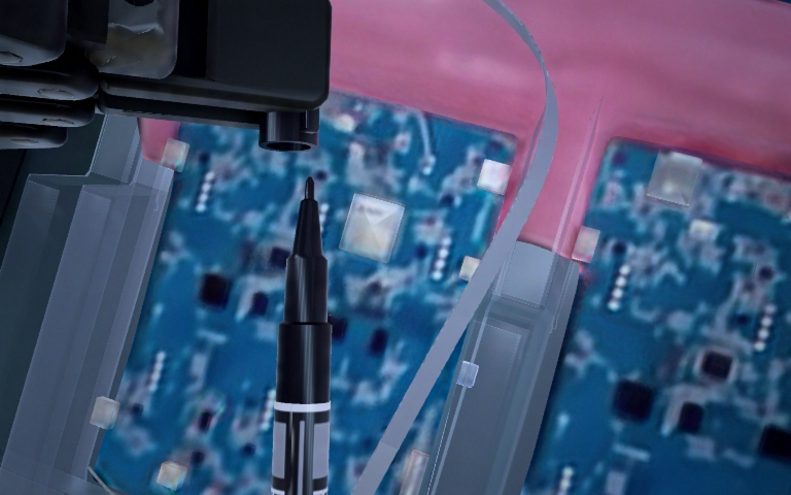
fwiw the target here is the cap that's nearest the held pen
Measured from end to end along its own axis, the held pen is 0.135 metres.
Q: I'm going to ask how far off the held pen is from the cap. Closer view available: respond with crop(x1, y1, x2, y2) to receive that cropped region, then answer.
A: crop(190, 100, 420, 330)
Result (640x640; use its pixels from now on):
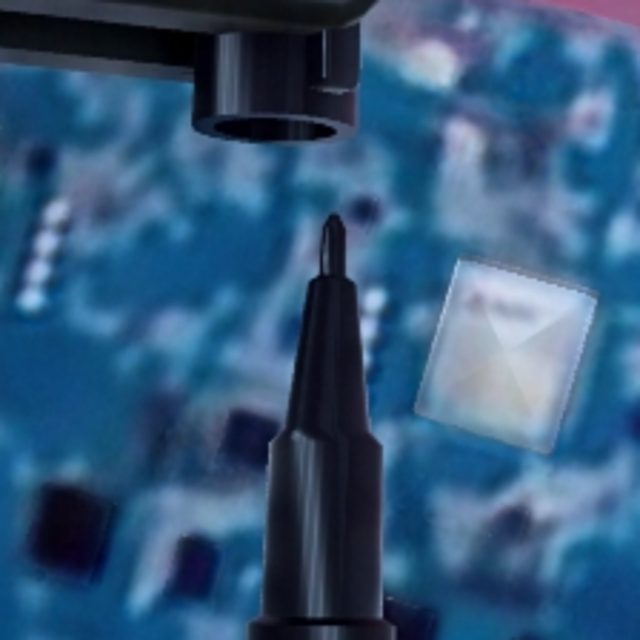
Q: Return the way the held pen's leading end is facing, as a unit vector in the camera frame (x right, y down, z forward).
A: [0.03, -1.00, 0.07]
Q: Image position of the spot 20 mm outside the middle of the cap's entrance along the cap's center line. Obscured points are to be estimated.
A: (261, 431)
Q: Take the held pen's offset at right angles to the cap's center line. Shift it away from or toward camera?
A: Away
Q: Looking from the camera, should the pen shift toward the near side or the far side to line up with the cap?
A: Far side
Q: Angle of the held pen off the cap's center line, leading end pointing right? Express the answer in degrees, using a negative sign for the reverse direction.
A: 0
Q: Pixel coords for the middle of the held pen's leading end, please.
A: (334, 214)
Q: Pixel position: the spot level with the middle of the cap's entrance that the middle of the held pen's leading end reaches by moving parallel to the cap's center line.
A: (338, 125)
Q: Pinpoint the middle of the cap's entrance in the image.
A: (274, 128)
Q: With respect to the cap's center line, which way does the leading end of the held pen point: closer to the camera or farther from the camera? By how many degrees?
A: 0 degrees
